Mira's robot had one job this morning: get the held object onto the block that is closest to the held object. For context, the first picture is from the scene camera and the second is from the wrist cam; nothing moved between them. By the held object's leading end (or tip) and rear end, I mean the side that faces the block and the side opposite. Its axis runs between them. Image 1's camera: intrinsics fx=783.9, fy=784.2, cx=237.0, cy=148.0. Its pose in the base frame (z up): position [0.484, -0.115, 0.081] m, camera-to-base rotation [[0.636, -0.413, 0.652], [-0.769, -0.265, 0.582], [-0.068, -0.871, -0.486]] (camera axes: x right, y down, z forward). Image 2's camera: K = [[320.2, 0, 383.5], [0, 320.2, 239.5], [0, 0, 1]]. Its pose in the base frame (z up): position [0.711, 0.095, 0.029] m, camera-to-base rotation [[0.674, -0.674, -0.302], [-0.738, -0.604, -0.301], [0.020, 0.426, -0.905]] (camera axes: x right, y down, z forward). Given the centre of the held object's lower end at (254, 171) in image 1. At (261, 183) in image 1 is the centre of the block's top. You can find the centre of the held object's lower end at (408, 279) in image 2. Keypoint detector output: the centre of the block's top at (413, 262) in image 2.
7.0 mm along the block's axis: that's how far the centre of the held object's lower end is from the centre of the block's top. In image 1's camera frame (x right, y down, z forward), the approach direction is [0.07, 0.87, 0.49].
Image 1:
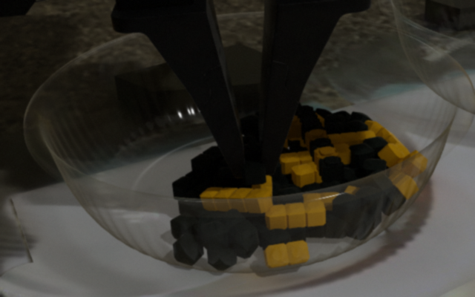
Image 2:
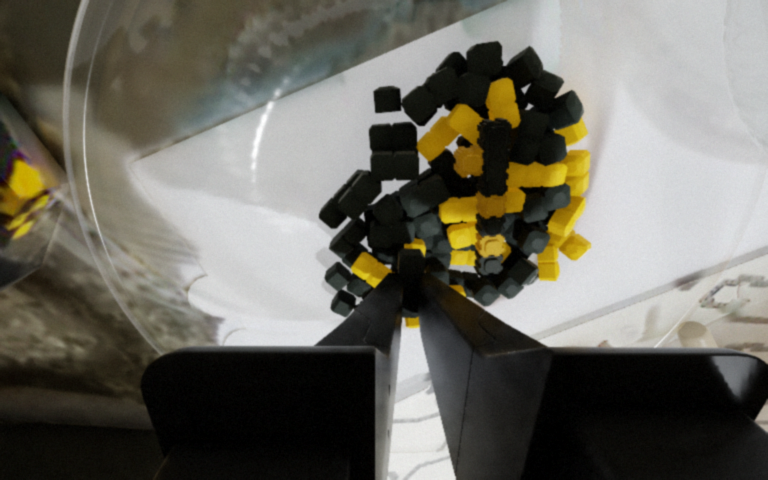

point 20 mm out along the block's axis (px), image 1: (258, 136)
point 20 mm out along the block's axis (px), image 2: (420, 294)
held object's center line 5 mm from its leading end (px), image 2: (409, 285)
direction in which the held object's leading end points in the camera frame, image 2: [-0.01, -0.31, 0.95]
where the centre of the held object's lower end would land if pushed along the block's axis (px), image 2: (406, 269)
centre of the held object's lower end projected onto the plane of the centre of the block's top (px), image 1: (255, 187)

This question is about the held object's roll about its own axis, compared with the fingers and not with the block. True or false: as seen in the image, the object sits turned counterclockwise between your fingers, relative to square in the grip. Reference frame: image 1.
False

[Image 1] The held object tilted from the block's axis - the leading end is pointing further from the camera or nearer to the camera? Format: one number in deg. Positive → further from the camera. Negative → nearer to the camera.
-7

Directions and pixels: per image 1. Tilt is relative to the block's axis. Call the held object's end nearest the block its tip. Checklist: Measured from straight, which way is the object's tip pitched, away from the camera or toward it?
The tip is pitched 7° toward the camera.

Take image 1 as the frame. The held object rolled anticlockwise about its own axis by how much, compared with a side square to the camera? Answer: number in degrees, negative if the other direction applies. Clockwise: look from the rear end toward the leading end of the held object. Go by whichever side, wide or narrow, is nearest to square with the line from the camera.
-1

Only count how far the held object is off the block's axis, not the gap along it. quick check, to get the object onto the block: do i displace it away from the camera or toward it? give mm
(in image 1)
away from the camera, 3 mm

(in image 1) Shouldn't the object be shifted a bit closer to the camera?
No

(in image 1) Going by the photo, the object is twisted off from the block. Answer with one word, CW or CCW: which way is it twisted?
CCW

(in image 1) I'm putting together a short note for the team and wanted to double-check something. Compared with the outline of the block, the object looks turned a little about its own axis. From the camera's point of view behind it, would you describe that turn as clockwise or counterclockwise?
Counterclockwise

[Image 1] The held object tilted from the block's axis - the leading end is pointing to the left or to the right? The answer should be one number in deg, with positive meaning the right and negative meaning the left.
1

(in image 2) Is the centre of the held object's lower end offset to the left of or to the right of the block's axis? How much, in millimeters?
left, 3 mm

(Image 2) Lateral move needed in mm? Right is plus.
3 mm
